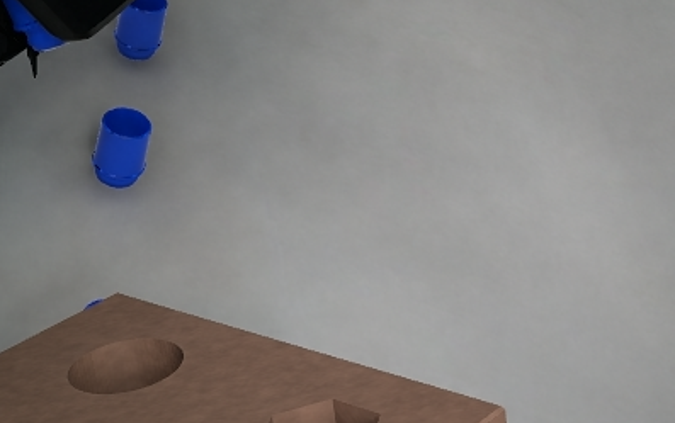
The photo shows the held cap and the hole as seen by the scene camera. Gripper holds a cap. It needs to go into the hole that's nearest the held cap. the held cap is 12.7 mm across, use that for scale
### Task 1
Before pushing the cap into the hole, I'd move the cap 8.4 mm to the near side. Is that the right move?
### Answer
No. Tilt the cap's rear end 14.6° right and 3.8° to the near side, pivoting on its leading end. Then make that move, and push it straight in.
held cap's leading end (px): (68, 37)
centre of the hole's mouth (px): (125, 365)
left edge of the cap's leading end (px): (33, 53)
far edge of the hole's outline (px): (121, 341)
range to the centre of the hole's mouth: 22.8 cm
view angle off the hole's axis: 64.2°
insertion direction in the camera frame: [0.12, 0.93, 0.35]
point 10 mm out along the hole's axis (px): (113, 305)
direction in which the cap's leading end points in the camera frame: [0.38, 0.87, 0.32]
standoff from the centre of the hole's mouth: 48.8 mm
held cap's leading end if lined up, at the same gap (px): (64, 52)
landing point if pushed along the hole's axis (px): (126, 340)
